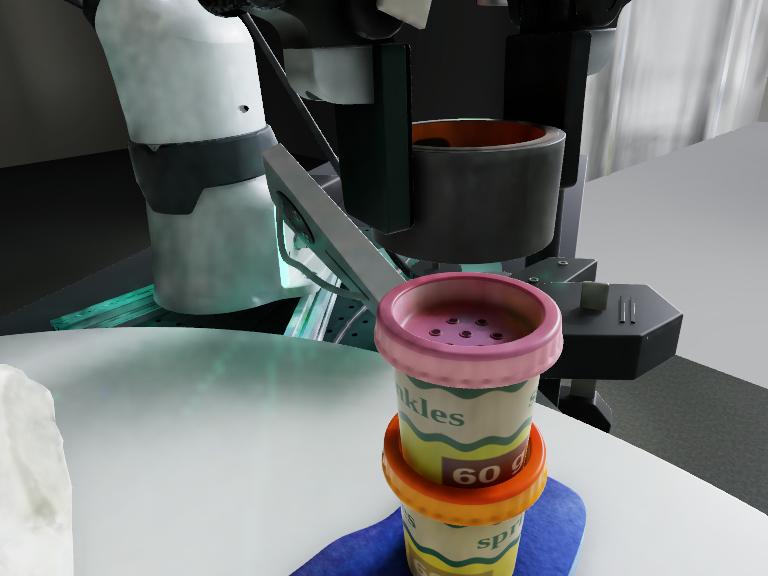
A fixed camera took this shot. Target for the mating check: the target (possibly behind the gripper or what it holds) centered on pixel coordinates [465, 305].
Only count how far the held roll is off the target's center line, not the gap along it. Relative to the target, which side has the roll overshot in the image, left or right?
Left
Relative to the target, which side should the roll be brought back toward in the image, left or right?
Right
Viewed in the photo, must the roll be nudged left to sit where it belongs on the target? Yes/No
No
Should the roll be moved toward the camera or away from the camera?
toward the camera
